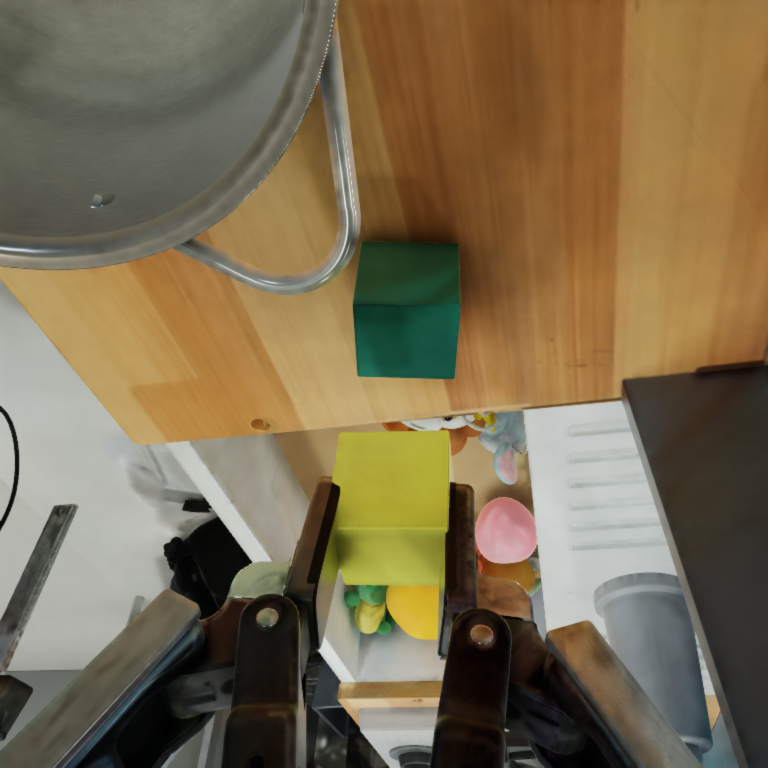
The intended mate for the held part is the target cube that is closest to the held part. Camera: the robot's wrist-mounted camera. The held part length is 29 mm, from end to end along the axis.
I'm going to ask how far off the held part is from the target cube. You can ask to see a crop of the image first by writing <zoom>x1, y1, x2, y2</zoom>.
<zoom>190, 240, 650, 700</zoom>
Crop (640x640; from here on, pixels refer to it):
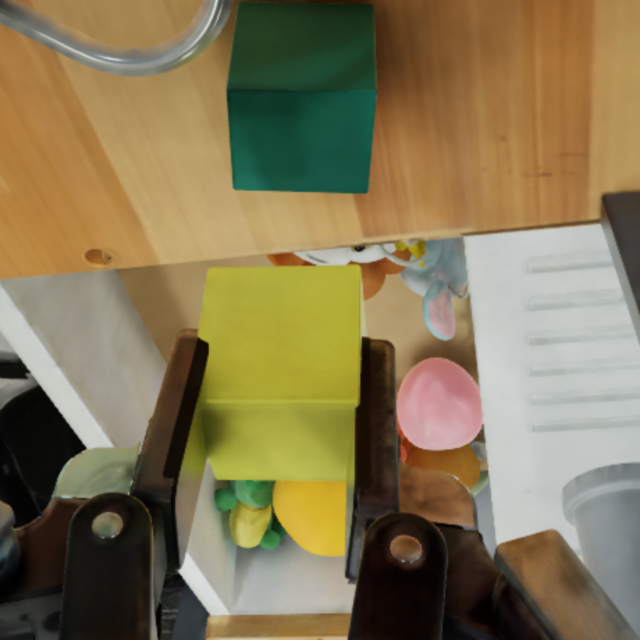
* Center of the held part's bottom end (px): (291, 310)
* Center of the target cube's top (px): (300, 144)
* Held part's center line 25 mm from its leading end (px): (283, 423)
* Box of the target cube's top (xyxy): [224, 87, 378, 196]
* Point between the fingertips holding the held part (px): (283, 360)
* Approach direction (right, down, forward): [0.06, -0.73, 0.68]
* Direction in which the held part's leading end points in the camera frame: [0.08, -0.73, 0.67]
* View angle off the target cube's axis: 44°
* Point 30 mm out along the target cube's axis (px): (294, 258)
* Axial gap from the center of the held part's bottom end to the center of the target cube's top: 28.6 mm
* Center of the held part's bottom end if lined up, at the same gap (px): (295, 252)
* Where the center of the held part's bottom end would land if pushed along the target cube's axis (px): (296, 203)
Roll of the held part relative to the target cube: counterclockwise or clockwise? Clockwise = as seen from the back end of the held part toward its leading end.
Counterclockwise
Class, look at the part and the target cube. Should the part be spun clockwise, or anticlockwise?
clockwise
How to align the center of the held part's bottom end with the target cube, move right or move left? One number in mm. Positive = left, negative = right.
-0.2
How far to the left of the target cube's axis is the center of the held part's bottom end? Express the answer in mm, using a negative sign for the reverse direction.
0.2
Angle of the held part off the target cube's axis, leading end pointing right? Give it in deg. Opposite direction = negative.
1
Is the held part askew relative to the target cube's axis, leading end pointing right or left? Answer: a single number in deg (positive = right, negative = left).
1
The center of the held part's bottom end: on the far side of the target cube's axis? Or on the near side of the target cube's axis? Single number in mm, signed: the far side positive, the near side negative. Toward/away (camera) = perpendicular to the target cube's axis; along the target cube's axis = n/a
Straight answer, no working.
17.9
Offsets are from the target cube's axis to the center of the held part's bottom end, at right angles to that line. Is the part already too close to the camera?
No
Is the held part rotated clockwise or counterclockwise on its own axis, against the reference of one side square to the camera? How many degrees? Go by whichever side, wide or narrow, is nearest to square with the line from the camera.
Counterclockwise, 9°
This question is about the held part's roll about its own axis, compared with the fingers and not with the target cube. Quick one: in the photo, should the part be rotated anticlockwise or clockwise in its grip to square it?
It should be rotated clockwise in its grip.
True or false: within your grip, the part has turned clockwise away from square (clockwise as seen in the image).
False
